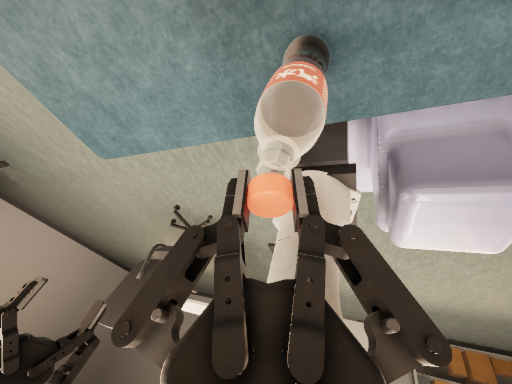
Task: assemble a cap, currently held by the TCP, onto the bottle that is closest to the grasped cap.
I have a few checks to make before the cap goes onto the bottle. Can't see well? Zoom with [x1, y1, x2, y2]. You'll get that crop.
[220, 120, 320, 220]
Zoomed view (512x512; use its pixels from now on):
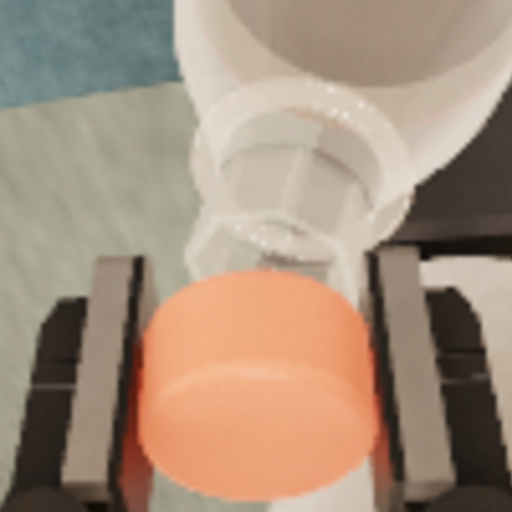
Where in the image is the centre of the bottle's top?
[270, 276]
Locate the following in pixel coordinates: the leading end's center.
[255, 339]
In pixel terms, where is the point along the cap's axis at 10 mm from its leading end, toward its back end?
[256, 401]
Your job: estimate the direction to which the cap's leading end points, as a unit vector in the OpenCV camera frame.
[0.03, -0.79, 0.61]
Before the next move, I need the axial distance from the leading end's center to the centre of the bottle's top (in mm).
8.5
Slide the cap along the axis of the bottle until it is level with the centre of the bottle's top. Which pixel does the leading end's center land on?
[269, 294]
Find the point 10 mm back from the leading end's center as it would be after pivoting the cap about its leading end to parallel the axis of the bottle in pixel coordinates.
[238, 396]
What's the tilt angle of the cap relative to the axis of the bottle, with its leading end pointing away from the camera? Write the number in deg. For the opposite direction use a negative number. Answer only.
0
